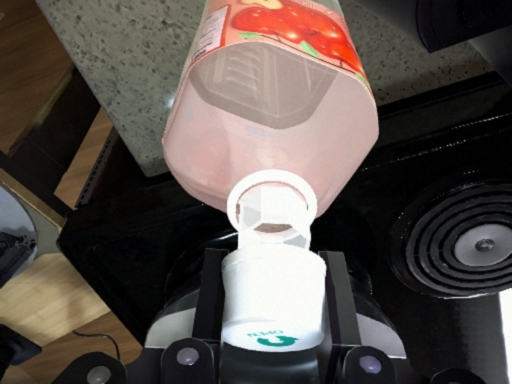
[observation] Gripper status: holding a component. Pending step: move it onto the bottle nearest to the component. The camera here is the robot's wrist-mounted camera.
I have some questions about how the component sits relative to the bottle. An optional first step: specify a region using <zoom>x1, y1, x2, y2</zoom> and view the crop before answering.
<zoom>190, 160, 400, 370</zoom>
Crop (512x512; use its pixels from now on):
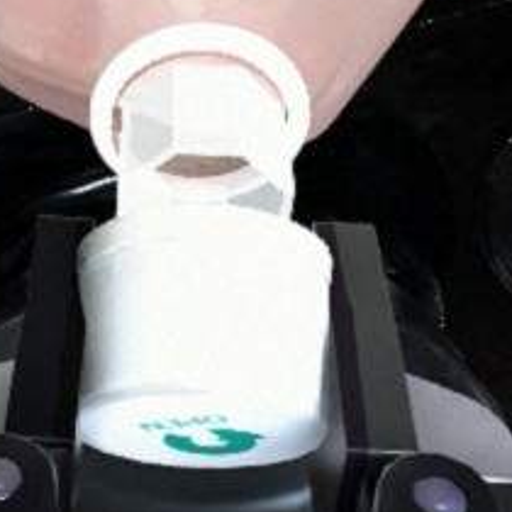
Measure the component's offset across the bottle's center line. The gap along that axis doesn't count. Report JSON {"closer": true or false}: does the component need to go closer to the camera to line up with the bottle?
{"closer": false}
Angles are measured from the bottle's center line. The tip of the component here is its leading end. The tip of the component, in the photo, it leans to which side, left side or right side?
right
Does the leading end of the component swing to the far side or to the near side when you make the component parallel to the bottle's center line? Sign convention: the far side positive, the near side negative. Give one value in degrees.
+19
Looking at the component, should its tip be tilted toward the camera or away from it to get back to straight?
away
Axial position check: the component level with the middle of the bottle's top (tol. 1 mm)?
No
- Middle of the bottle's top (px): (203, 213)
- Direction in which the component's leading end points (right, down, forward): [0.03, -0.83, 0.55]
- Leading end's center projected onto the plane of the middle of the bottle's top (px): (202, 183)
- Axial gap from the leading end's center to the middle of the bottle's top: 13.9 mm
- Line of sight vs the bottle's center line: 44 degrees
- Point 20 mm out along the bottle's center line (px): (206, 328)
